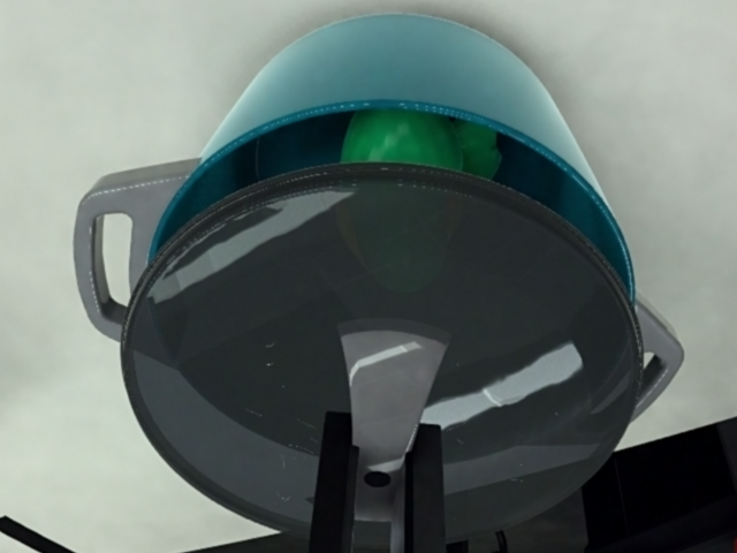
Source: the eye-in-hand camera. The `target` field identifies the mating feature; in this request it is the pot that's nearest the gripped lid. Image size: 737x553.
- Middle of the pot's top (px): [387, 336]
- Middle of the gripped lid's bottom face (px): [380, 405]
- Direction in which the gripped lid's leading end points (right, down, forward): [0.04, -0.76, 0.64]
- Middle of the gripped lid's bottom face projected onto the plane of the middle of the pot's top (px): [384, 350]
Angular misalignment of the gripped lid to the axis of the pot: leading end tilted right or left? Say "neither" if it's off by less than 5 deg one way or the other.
neither
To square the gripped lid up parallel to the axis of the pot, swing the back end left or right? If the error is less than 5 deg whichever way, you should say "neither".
neither
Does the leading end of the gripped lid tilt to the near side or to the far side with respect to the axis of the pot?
Far side
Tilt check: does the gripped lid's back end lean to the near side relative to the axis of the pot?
Yes
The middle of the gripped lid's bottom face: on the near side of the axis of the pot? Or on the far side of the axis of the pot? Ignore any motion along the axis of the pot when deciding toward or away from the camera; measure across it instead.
Far side
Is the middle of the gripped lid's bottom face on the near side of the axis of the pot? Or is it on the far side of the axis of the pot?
Far side
